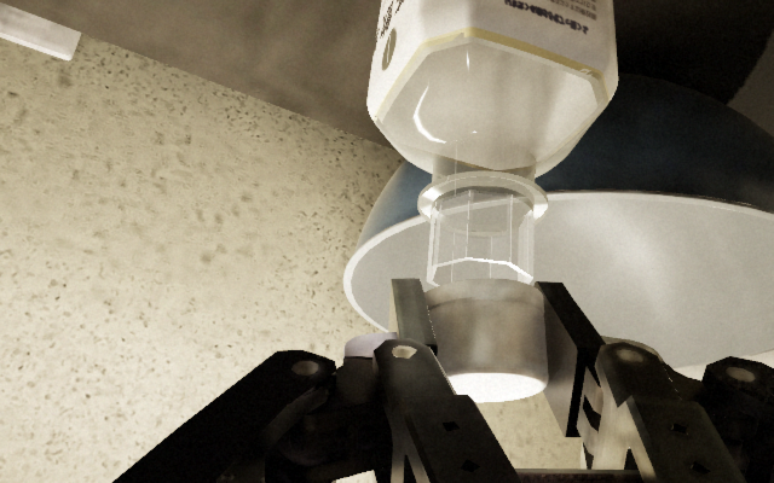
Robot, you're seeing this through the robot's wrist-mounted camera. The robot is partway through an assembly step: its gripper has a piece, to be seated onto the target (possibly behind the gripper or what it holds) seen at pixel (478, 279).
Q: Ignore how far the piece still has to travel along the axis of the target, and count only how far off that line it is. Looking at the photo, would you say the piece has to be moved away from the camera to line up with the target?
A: No
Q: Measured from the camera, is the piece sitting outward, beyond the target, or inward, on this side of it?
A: Outward
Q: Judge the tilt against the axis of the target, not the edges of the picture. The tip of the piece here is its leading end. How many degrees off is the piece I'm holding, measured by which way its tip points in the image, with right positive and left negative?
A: -6°
